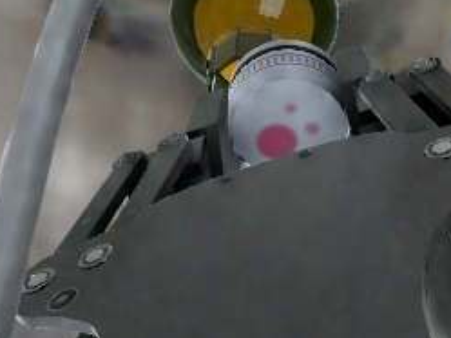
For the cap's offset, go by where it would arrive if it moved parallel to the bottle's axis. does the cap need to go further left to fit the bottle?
yes

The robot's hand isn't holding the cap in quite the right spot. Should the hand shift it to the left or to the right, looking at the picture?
It should shift it to the left.

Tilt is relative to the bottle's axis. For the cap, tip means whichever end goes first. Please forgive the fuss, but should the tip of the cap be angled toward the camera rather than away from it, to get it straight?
Yes

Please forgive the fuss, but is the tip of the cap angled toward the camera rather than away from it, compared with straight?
No

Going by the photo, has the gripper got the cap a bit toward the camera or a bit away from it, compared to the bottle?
A bit toward the camera, 3.8 mm.

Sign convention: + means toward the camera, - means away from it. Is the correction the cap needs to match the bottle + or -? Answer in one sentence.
The correction is -.

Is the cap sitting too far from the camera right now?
No
